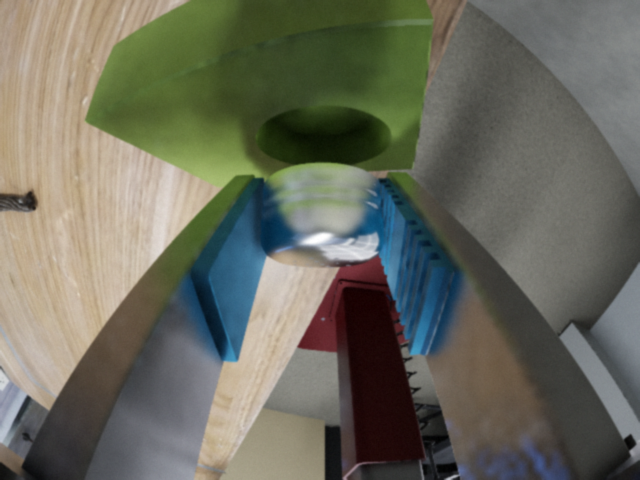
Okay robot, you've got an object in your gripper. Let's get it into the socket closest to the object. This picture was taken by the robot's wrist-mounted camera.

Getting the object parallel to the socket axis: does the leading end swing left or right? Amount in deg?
Left, 0.4 degrees

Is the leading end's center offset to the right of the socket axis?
No

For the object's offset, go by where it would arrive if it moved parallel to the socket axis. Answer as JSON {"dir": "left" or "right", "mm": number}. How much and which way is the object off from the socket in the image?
{"dir": "left", "mm": 0.6}

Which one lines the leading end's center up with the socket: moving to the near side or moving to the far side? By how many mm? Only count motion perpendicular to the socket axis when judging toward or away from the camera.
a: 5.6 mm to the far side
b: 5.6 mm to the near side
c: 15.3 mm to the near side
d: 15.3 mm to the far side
b

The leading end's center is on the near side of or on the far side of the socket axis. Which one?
Far side

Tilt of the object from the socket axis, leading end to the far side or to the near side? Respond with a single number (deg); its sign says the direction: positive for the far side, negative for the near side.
7.0

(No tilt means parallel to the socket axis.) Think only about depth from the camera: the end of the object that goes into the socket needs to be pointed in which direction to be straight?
Toward the camera

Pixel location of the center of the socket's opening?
(323, 142)

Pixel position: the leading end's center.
(322, 191)

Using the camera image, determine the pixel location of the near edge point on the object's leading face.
(321, 162)

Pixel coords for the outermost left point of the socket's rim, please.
(257, 145)

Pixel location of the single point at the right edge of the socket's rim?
(390, 143)

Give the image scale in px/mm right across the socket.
3.6

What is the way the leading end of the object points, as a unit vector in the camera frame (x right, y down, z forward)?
[0.00, -0.97, 0.24]

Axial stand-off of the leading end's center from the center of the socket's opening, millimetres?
12.7 mm

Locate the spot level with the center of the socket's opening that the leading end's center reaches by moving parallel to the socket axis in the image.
(321, 151)

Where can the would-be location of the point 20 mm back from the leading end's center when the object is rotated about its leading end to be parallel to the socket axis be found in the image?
(323, 261)

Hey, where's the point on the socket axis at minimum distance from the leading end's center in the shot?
(324, 185)
